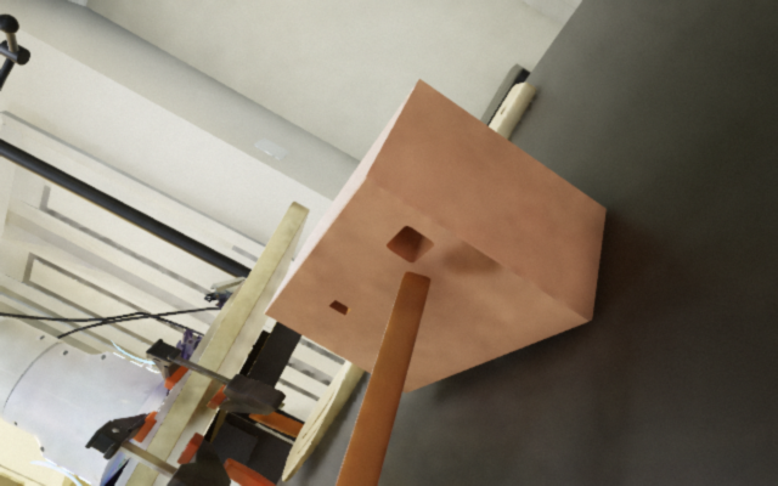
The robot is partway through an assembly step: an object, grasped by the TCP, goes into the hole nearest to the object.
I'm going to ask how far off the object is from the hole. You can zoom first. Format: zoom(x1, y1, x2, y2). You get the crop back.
zoom(290, 220, 530, 460)
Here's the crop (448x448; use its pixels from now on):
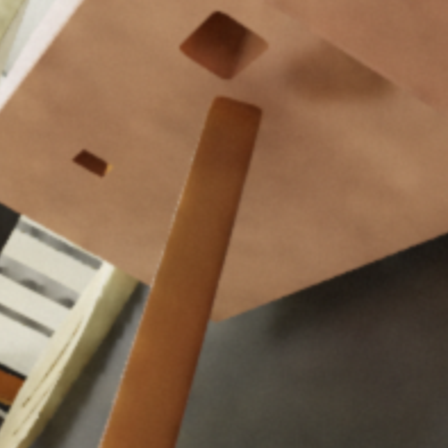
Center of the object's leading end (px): [237, 111]
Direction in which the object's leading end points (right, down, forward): [0.26, -0.79, 0.56]
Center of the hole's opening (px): [222, 47]

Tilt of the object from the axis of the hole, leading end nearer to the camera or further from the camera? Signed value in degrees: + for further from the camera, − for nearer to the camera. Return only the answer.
-1
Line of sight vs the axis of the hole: 54°

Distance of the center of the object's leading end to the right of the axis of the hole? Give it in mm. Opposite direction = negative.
4.7

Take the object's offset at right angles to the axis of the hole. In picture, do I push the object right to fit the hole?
No

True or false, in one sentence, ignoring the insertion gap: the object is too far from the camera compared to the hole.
True, it is too far from the camera.
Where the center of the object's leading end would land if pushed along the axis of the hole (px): [246, 88]

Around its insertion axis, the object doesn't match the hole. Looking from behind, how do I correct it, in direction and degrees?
Clockwise by 23°

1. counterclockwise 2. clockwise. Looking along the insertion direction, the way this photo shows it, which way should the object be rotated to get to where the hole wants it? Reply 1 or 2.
2
